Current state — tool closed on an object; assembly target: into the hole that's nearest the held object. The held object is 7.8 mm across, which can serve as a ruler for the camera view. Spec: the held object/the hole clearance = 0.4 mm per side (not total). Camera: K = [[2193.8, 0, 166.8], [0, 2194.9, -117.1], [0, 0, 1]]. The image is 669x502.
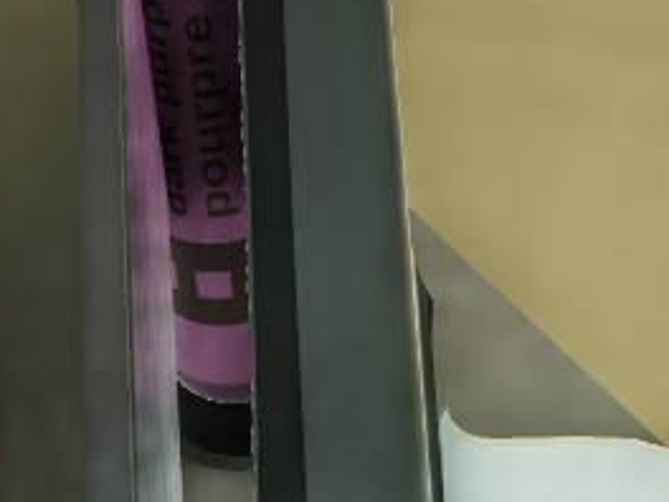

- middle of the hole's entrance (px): (241, 395)
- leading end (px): (235, 355)
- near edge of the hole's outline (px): (247, 455)
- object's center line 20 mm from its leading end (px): (204, 84)
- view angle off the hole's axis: 40 deg
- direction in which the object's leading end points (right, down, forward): [0.10, 0.81, 0.58]
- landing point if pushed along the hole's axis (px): (238, 389)
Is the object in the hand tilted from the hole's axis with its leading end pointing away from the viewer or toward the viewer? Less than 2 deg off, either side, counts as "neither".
neither
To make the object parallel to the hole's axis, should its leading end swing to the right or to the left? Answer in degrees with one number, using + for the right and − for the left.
-1
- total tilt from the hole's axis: 1 deg
